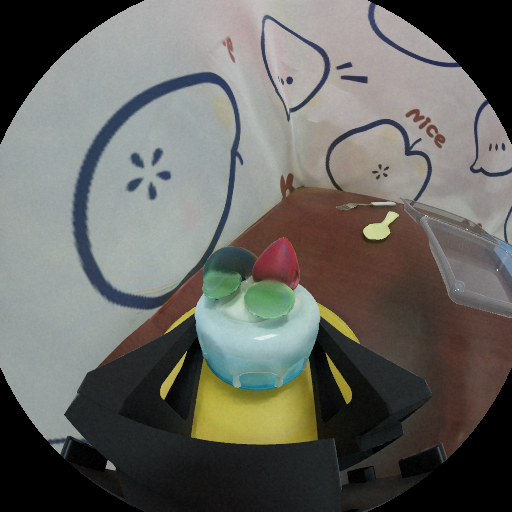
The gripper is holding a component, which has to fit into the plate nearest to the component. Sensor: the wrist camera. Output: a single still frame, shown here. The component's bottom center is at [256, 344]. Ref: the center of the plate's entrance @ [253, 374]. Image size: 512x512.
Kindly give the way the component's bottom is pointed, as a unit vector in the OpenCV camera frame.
[-0.01, 0.92, 0.38]
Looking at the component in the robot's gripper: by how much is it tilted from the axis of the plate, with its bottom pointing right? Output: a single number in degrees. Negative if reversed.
-7
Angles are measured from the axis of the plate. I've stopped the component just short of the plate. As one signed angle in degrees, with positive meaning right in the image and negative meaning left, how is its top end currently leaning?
7°
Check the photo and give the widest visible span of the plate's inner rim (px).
222
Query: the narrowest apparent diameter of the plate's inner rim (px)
195
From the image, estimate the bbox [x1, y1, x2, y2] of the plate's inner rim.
[146, 291, 368, 488]
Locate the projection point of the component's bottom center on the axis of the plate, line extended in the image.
[252, 369]
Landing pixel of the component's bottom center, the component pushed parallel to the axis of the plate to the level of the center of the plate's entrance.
[257, 350]
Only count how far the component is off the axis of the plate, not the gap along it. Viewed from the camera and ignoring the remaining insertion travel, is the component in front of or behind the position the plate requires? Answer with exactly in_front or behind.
behind
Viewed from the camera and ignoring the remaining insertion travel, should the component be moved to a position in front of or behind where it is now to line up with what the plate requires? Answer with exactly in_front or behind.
in_front
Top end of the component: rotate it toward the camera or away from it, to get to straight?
Toward
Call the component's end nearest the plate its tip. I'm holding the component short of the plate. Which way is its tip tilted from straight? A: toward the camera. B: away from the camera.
A
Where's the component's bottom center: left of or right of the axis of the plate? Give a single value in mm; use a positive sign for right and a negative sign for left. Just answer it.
5
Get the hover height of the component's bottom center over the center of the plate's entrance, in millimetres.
8
